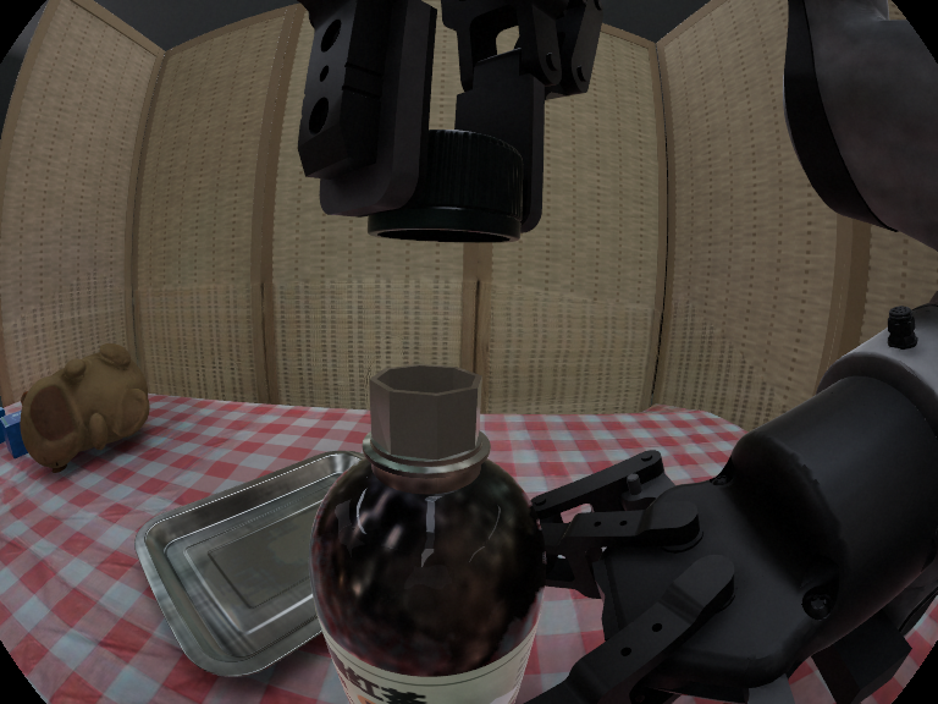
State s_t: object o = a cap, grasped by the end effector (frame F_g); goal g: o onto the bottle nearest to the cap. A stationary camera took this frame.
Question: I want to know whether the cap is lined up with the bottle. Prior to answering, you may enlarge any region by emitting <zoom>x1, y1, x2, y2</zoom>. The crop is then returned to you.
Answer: <zoom>250, 120, 660, 530</zoom>
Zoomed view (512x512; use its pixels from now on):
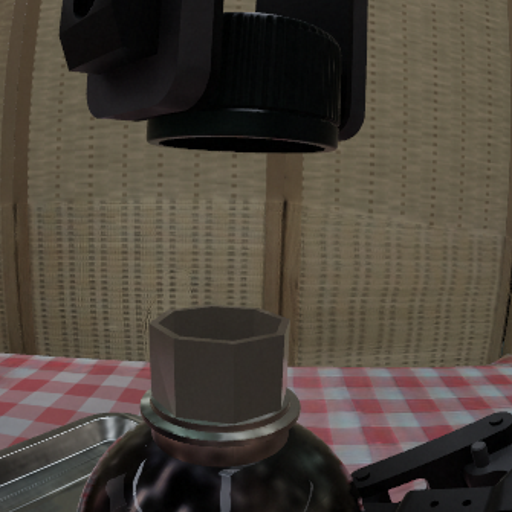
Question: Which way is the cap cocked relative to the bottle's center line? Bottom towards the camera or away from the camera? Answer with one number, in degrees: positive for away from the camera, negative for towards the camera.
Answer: 1
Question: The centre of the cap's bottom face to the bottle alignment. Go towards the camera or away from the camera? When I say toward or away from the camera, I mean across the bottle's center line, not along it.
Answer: away
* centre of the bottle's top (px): (220, 321)
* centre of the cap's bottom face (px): (241, 145)
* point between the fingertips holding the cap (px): (239, 84)
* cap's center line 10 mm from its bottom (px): (245, 84)
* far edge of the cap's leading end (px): (240, 152)
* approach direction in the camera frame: [-0.04, 0.98, 0.20]
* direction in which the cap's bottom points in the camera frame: [-0.05, 0.98, 0.21]
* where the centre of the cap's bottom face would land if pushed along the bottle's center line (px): (236, 327)
